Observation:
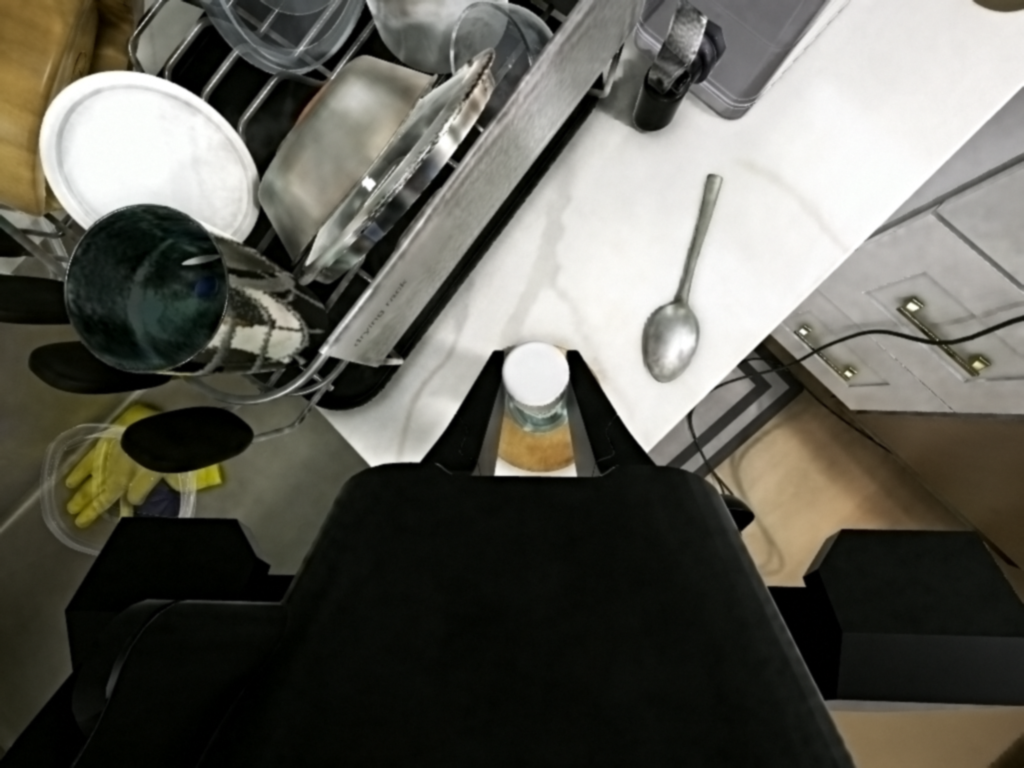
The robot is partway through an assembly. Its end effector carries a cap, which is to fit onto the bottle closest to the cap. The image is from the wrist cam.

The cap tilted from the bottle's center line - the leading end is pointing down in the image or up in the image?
down

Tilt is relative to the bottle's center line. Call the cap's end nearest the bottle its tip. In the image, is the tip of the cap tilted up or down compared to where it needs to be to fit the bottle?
down

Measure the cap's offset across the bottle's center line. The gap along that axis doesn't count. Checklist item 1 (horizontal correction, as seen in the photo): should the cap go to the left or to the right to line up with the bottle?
Right

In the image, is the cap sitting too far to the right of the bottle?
No

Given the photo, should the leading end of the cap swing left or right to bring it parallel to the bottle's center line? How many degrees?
0°

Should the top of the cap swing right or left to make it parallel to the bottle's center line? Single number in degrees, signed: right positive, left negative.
0
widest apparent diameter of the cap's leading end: 61 px
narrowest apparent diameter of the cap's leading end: 59 px
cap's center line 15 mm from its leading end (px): [535, 376]
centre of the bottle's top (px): [539, 396]
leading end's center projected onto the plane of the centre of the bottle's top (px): [536, 385]
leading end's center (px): [536, 383]
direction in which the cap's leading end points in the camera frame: [0.07, 0.17, 0.98]
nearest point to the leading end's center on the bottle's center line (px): [539, 396]

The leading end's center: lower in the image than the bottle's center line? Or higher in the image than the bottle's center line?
higher

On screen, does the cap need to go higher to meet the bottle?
No
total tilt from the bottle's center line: 7°
